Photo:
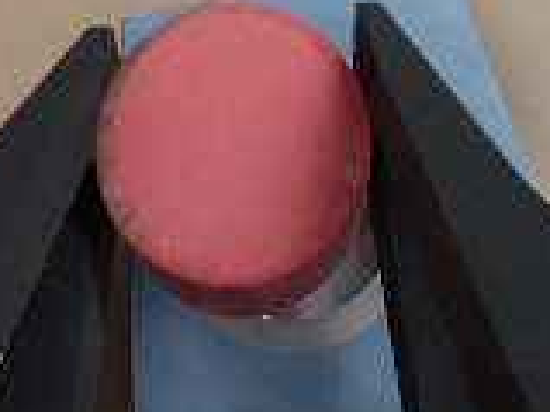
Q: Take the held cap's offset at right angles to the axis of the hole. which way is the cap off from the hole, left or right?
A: left
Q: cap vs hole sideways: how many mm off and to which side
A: 3.2 mm, left
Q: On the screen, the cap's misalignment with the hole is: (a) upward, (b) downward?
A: (b) downward
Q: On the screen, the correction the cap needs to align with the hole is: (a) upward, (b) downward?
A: (a) upward
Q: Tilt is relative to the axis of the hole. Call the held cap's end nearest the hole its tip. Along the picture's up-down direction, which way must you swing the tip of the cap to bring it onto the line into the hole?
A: Upward
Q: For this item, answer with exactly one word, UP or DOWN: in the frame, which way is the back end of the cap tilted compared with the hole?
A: UP
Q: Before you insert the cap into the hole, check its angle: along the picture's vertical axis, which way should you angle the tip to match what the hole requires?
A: Up
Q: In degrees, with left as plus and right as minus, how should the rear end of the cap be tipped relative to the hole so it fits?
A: +9°
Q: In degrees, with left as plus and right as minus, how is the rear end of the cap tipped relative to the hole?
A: -9°
